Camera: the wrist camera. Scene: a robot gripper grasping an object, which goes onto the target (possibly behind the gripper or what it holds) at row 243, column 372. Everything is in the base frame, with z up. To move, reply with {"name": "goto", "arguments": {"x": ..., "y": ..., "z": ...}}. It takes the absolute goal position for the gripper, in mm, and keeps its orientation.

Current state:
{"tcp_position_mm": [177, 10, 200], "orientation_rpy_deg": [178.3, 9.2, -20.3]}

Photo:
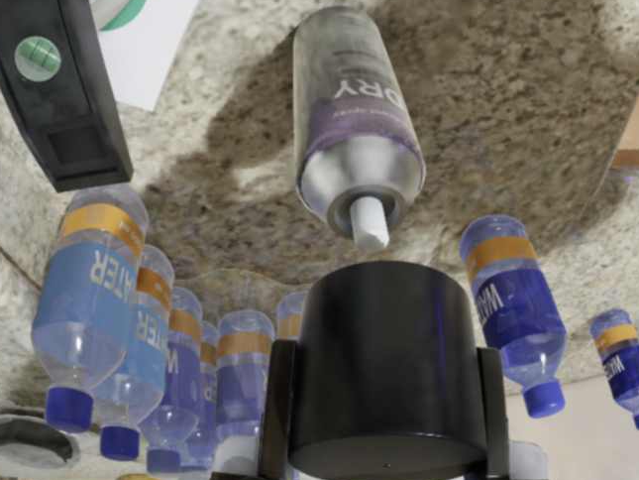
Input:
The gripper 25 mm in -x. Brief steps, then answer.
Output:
Now at [177, 10, 200]
Move by [-25, 0, 0]
x: 177 - 25 = 152
y: 10 + 0 = 10
z: 200 + 0 = 200
Answer: {"name": "goto", "arguments": {"x": 152, "y": 10, "z": 200}}
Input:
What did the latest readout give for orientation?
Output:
[178.3, 9.2, -20.3]
